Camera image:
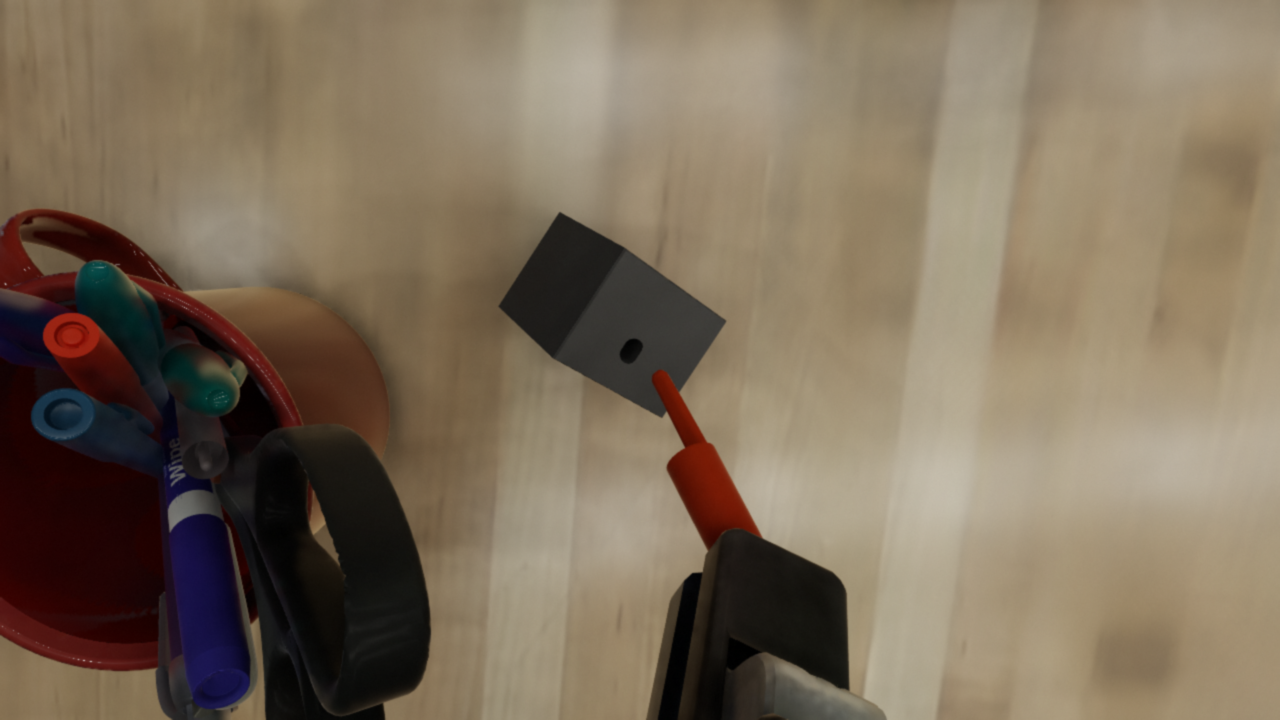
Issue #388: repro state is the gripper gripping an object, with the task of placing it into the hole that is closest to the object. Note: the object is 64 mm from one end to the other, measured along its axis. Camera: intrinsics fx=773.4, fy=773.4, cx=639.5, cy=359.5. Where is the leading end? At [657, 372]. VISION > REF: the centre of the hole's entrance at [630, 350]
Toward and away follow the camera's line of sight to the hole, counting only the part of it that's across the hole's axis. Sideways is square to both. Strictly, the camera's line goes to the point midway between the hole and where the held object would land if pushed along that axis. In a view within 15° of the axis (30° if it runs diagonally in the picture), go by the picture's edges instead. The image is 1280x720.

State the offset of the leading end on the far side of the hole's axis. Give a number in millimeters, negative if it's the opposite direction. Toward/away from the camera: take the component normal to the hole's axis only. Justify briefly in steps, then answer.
Leading end at [657, 372], hole at [630, 350]
Gap along the axis ≈ 22.0 mm
Pushed straight in, it lands at [608, 335]
Its miss has a component of 27.3 px closer to the camera
Scale that way ≈ 3.61 px/mm
Offset = 27.3 / 3.61 = 7.6 mm
=> -7.6

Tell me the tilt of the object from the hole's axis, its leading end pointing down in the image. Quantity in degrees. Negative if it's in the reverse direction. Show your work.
Leading end at [657, 372]
30 mm back along its center line: [722, 496]
If it were straight, that would be at [744, 440]
The difference has a component of 59.0 px down in the image
At about 5.74 px/mm, that's 59.0 / 5.74 = 10.3 mm
Its back end leans asin(10.3 / 30) = 20° that way, so its leading end points up in the image
=> -20

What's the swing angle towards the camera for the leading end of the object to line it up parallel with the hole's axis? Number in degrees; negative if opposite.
-15

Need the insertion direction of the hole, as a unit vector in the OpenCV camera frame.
[-0.48, -0.37, 0.80]

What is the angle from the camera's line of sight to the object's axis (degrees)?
56°

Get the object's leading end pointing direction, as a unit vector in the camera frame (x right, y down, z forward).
[-0.38, -0.72, 0.58]
